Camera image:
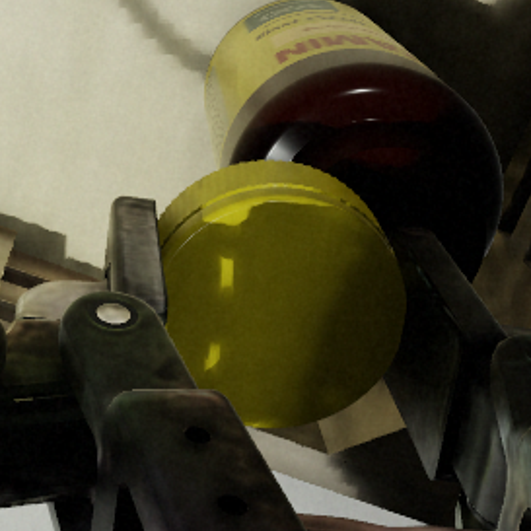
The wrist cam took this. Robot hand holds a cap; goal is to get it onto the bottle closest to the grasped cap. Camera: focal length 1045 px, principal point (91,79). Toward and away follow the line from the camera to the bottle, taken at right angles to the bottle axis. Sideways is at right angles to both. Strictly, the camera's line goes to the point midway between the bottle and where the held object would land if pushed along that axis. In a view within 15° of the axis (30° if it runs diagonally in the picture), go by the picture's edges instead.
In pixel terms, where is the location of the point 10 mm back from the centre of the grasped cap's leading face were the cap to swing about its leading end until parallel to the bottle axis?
(270,300)
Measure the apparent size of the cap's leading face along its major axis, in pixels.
247 px
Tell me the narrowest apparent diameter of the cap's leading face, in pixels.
222 px
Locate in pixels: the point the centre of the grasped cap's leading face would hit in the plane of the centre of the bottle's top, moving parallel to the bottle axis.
(260,263)
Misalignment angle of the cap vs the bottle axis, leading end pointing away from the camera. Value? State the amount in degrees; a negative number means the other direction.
-4
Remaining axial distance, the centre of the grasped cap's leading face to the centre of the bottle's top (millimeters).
4.7 mm
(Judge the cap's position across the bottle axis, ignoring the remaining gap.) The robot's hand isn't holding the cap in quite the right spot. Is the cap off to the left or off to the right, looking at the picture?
It's off to the left.
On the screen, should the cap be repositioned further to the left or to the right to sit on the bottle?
It should be repositioned further to the right.
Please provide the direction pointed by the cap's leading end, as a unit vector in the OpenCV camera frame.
[0.02, -0.28, 0.96]
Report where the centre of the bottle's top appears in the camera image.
(387,240)
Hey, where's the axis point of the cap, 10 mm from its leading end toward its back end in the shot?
(272,304)
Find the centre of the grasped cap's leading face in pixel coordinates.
(263,274)
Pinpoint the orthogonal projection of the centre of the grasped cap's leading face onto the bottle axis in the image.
(393,251)
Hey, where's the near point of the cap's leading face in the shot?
(218,168)
